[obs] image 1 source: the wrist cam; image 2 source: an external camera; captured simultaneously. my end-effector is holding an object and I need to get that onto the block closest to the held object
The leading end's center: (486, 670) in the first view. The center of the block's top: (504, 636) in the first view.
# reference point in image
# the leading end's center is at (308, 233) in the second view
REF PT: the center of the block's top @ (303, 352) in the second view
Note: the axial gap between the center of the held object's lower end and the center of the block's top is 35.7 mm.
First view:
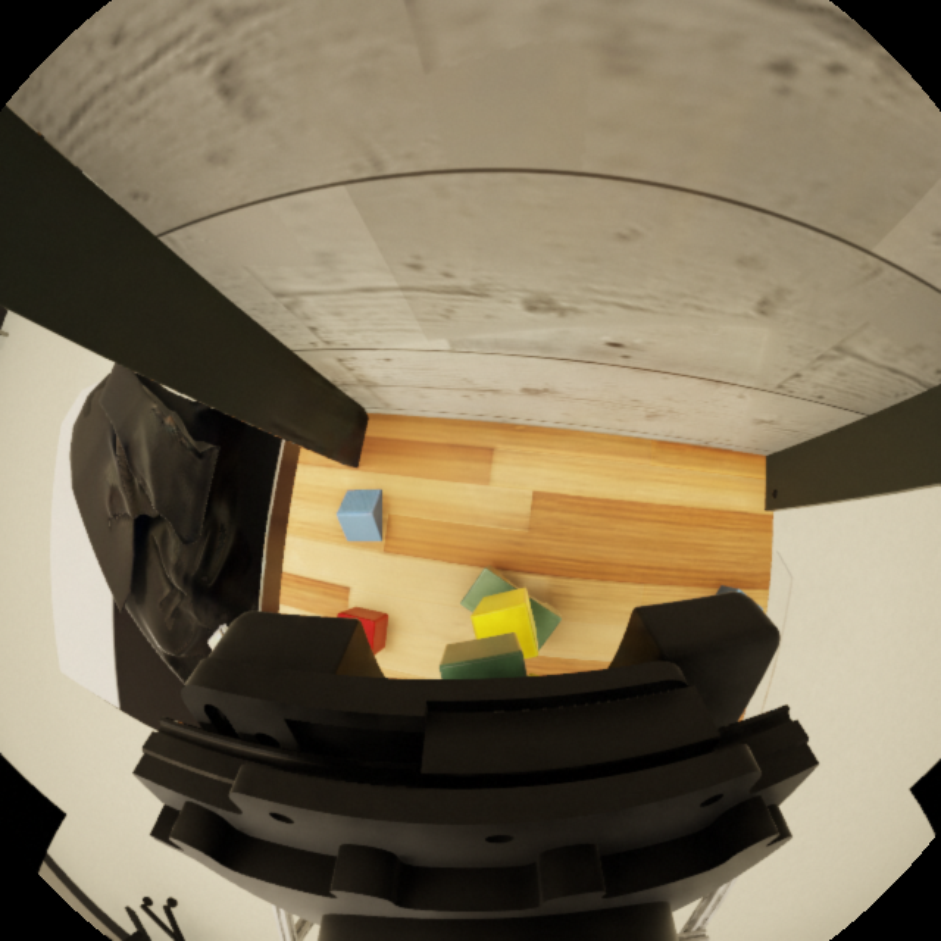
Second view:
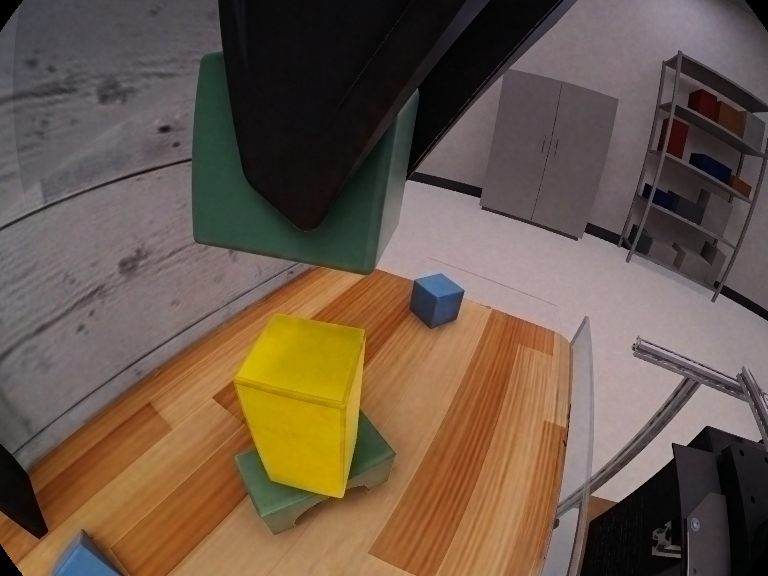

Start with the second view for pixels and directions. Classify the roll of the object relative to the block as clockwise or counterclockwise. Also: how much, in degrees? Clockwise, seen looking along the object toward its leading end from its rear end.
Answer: clockwise, 3 degrees
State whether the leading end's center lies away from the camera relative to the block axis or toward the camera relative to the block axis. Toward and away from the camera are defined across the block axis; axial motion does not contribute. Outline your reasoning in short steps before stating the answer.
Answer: The second view: leading end at (308, 233), block at (303, 352)
The first view: leading end at (486, 670), block at (504, 636)
Let g be the gap along the axis, d the offset away from the second view's camera, and s the offset to the right in the second view
s ≈ 1.9 mm
In the second view it looks 20.6 mm out along the axis: 0.72 g + 0.69 d - 0.01 s = 20.6
In the first view it looks 15.6 mm out along the axis: 0.26 g - 0.69 d + 0.67 s = 15.6
Solving: g = 35.7 mm, d = -7.3 mm
=> toward
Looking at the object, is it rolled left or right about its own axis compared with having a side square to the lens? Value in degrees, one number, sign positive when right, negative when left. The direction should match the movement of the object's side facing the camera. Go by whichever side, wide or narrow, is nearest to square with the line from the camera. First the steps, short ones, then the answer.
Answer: Across its leading end, its midline runs from (239, 222) to (388, 247)
Square to the camera, that would run from (228, 229) to (387, 238)
So it's rolled about 21° left
=> -21
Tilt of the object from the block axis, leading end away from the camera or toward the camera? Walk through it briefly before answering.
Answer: If it were straight, the object would be seen about 67° from end-on
It's seen about 73° from end-on
Its rear end leans 73 - 67 = 6° away from the camera, so its leading end points toward the camera
=> toward
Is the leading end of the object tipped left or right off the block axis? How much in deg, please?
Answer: left, 4 degrees
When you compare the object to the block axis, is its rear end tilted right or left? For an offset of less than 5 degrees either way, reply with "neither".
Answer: neither
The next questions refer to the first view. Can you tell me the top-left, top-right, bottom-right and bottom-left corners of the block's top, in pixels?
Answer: (469, 615), (526, 602), (538, 656), (482, 668)
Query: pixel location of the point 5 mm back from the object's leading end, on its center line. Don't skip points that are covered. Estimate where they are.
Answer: (487, 674)
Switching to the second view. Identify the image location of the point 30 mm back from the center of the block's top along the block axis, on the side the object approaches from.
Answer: (298, 245)
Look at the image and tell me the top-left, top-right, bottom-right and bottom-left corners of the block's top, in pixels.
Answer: (274, 311), (366, 328), (345, 406), (230, 378)
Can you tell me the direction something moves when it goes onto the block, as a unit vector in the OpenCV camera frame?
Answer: [-0.11, 0.84, 0.53]
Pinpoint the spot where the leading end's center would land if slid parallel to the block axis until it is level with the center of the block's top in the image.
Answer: (312, 372)
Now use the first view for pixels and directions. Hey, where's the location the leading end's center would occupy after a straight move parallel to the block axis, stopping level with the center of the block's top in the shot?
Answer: (493, 647)
